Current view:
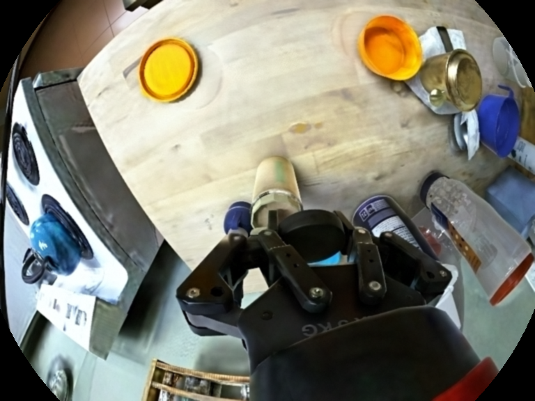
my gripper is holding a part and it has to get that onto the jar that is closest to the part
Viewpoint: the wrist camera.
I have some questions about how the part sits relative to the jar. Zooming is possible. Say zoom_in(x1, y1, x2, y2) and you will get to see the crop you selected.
zoom_in(200, 90, 410, 300)
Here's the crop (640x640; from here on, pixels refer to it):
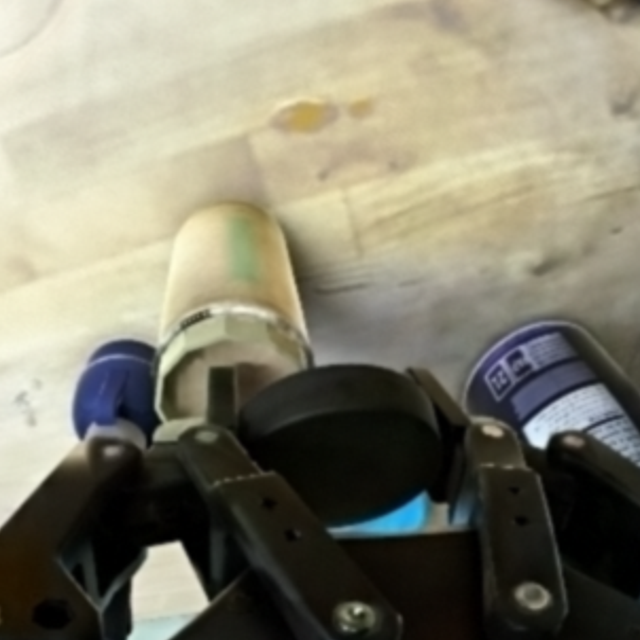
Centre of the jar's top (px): (233,402)
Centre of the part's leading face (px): (332,433)
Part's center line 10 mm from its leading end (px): (337,467)
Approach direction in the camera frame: [0.03, -0.54, 0.84]
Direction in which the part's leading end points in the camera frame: [0.02, -0.68, 0.73]
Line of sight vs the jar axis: 39°
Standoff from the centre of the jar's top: 21 mm
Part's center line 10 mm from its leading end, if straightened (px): (338,462)
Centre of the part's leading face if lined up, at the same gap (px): (233,454)
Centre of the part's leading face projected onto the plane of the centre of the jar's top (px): (322,382)

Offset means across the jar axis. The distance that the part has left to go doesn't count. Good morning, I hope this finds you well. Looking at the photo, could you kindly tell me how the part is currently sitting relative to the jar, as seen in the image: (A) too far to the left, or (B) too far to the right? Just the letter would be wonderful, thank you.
B

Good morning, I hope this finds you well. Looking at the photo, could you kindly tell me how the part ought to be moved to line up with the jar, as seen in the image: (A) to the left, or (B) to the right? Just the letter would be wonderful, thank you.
A

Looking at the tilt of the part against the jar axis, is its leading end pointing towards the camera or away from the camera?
Towards

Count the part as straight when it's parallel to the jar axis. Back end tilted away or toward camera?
away

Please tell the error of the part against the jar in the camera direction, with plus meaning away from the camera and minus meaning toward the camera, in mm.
-4 mm
